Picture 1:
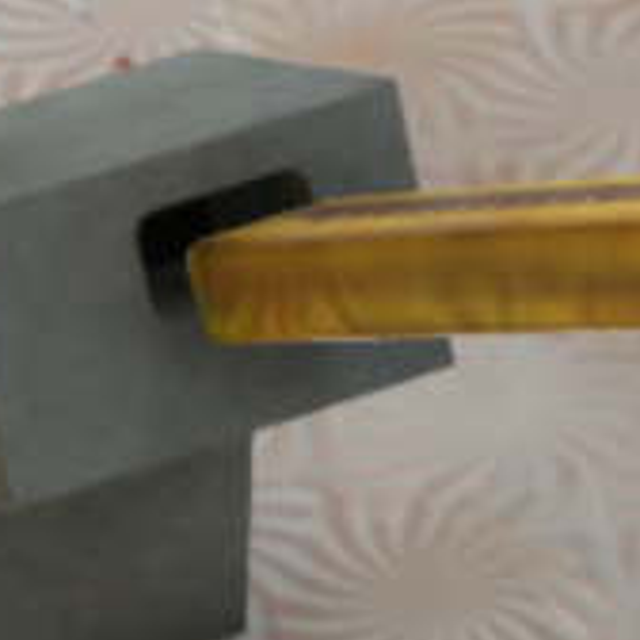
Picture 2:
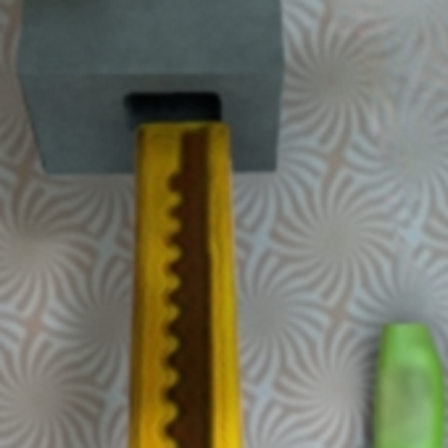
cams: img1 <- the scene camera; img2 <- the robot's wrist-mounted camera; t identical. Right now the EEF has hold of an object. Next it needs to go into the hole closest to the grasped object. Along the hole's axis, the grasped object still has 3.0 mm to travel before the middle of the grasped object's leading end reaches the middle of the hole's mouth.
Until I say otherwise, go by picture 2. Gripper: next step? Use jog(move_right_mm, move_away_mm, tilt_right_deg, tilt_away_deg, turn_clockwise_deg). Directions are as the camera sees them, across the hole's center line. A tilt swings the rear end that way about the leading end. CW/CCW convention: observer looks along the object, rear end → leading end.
jog(-1.6, -2.0, 0, 7, 0)

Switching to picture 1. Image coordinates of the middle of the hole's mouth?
[230, 245]

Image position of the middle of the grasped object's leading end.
[272, 271]

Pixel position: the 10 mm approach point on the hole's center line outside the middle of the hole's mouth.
[290, 258]

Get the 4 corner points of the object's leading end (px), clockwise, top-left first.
[176, 246], [339, 194], [366, 296], [204, 349]

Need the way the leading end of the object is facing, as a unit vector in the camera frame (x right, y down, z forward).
[-0.41, -0.01, 0.91]

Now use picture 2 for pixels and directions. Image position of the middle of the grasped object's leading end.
[183, 138]

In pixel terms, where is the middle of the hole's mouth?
[172, 113]

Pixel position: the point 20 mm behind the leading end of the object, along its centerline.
[183, 238]

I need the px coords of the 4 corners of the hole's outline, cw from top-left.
[121, 93], [221, 92], [221, 132], [127, 133]

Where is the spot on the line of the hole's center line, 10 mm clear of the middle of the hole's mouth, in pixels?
[172, 166]

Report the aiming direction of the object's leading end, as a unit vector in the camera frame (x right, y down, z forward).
[-0.03, -0.86, 0.50]

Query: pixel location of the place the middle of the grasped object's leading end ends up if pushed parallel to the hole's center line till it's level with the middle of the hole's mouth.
[183, 123]

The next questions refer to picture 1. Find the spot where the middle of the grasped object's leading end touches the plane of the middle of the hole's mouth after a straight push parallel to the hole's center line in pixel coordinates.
[254, 267]
